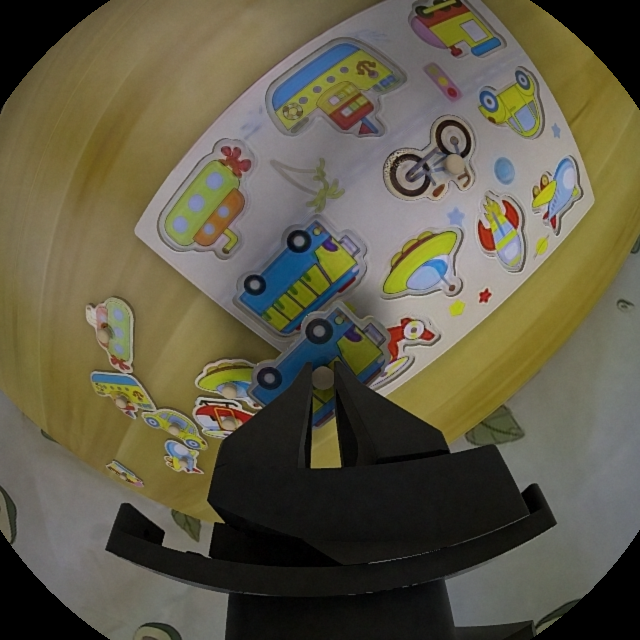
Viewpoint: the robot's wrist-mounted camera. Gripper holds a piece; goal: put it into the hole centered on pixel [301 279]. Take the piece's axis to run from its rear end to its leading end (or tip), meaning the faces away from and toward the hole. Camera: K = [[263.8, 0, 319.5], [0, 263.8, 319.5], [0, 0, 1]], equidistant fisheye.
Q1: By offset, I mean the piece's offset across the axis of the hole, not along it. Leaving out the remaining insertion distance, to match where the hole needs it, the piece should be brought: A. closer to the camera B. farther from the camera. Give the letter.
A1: A
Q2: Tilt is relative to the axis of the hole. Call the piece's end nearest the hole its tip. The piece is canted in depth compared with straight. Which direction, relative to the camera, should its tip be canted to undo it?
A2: Toward the camera
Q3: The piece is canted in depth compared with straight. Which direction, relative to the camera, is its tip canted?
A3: Away from the camera
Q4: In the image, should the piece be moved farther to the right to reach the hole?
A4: No
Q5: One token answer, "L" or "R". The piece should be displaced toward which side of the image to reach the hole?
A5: L
